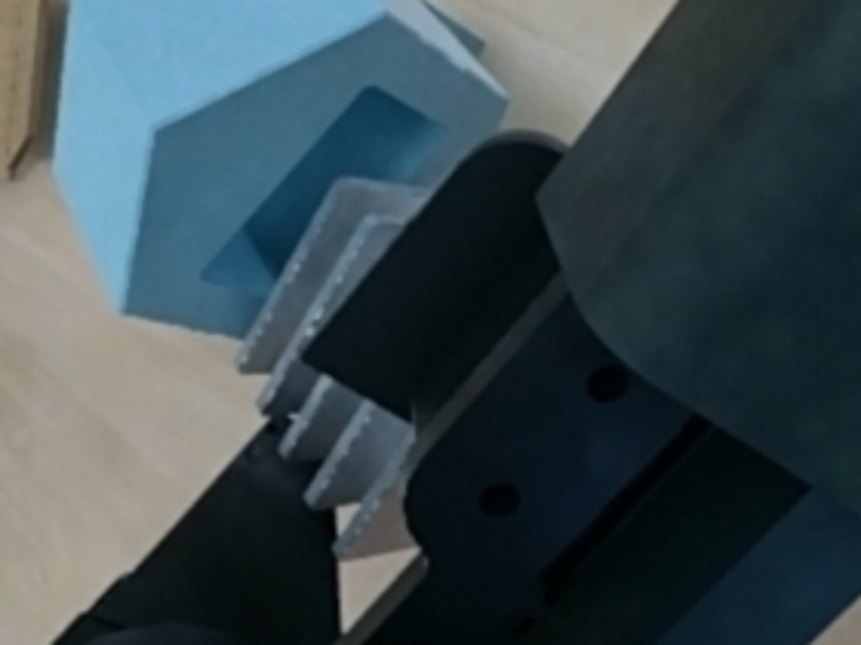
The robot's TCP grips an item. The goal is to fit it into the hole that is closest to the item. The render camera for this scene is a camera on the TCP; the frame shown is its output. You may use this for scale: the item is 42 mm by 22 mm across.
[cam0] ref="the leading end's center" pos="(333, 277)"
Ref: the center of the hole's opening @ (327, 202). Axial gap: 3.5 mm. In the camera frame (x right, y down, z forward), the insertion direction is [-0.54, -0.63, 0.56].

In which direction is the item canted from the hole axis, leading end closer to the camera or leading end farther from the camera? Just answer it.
farther

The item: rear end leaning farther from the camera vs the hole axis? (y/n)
no

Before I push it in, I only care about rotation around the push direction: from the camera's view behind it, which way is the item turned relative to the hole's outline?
Counterclockwise

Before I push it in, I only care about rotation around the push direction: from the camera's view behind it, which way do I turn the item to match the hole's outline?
Clockwise

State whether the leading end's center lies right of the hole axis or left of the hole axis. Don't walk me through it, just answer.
left

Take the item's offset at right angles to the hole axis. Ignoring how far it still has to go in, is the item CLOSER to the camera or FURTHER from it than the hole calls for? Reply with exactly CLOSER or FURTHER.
FURTHER

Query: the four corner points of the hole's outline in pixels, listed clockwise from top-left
(369, 81), (451, 130), (292, 305), (194, 278)

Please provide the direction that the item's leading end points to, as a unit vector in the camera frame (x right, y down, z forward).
[-0.54, -0.59, 0.59]

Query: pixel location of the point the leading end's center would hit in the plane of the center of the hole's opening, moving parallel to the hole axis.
(324, 263)
